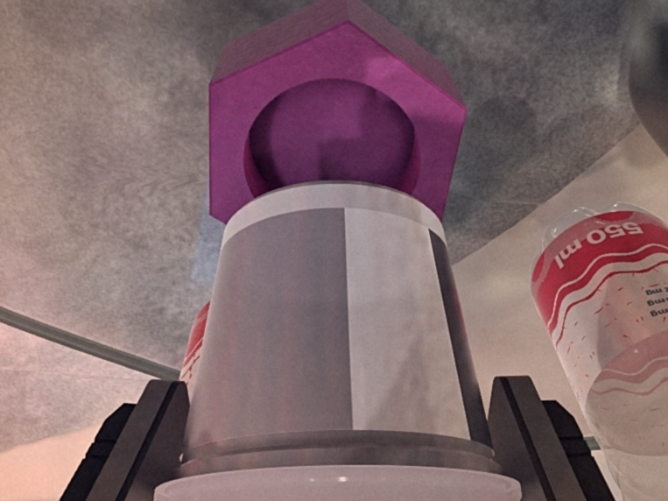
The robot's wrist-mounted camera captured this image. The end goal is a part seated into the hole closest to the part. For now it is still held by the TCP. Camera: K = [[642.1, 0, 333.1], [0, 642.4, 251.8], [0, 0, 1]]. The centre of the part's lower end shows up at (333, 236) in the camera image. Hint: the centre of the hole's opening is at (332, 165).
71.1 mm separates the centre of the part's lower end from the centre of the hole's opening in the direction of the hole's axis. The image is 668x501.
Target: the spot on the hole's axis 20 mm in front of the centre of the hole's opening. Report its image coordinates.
(332, 193)
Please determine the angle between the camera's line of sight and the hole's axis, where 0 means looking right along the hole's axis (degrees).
26
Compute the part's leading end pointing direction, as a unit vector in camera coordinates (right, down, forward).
[-0.01, -0.89, 0.45]
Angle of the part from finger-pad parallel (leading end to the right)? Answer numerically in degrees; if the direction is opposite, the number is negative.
-1
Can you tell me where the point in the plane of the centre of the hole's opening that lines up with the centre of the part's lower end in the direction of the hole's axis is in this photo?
(330, 121)
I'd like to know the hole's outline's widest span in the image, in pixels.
178
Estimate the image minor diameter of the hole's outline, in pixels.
160
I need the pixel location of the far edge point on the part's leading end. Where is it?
(335, 280)
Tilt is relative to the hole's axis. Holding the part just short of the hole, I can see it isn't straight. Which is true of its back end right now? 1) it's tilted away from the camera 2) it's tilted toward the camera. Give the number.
1
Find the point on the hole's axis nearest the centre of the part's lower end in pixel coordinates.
(335, 290)
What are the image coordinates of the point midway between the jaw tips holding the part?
(338, 401)
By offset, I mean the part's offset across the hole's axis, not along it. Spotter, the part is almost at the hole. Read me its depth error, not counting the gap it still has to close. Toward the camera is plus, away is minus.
+16.2 mm
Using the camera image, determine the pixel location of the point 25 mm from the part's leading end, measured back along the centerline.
(335, 336)
